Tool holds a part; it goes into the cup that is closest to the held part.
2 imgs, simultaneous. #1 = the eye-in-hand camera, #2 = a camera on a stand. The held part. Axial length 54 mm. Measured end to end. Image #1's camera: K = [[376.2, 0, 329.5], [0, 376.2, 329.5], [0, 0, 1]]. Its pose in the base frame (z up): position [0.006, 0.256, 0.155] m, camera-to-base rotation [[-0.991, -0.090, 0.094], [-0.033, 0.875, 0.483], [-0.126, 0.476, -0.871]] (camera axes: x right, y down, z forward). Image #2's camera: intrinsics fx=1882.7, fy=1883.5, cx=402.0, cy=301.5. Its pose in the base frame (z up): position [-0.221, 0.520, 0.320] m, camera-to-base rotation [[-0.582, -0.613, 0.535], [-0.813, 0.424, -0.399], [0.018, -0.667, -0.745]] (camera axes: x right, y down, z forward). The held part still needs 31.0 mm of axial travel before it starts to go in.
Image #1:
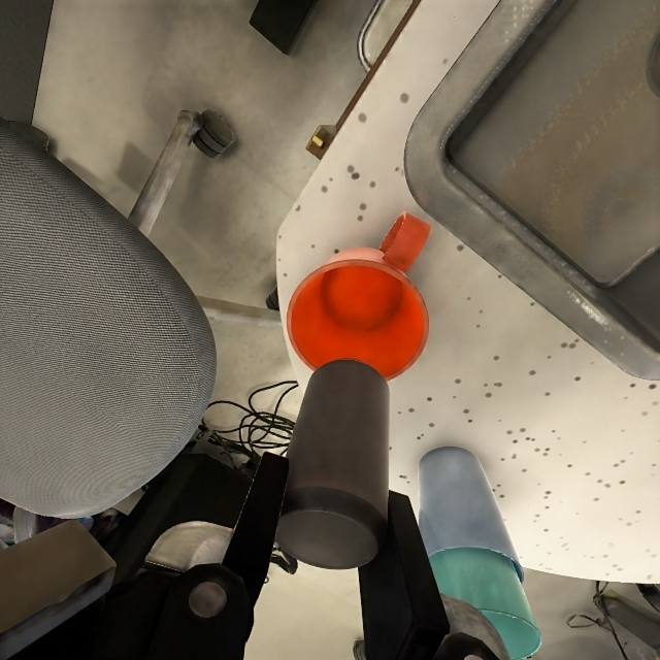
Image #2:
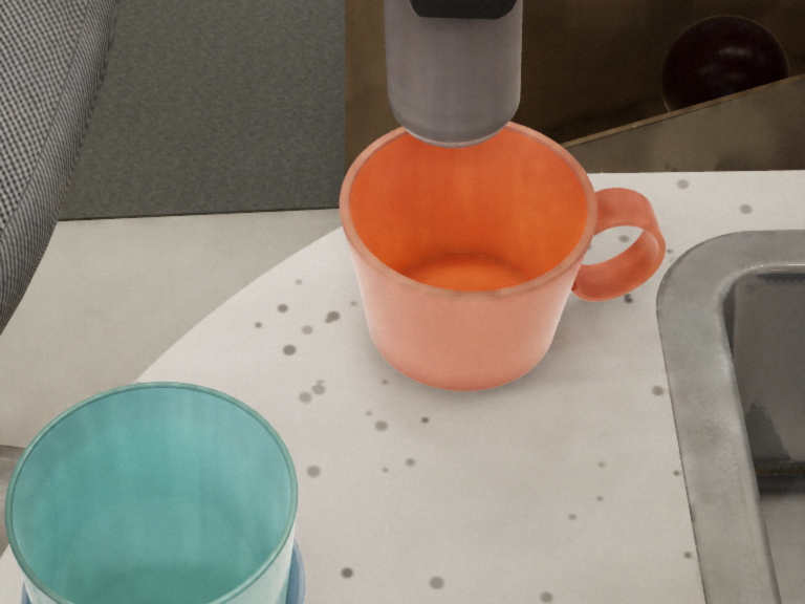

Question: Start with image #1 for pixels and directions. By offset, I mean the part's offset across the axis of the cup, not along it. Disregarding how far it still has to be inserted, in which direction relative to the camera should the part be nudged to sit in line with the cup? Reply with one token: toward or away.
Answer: toward

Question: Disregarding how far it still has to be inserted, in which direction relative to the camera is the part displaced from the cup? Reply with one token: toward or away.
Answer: away

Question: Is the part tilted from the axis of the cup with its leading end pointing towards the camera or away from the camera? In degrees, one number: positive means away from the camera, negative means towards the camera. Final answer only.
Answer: -2.5

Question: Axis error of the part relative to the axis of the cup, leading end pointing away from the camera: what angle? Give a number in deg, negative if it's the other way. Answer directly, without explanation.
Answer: -2.5

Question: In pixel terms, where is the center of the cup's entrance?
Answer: (355, 329)

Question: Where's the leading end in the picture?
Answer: (349, 386)

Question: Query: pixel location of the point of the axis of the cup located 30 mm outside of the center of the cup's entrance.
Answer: (350, 371)

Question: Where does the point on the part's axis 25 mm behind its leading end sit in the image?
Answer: (340, 442)

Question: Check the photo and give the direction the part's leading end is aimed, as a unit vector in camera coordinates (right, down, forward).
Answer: [0.14, -0.51, 0.85]

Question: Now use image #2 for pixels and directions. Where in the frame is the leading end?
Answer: (454, 109)

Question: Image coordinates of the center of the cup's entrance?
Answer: (468, 201)

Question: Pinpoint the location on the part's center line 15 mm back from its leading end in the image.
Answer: (453, 55)

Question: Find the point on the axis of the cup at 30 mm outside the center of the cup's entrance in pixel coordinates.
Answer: (474, 102)

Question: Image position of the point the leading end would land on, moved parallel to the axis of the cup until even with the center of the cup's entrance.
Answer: (448, 212)

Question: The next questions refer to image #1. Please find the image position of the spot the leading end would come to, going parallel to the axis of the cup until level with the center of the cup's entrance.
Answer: (355, 341)
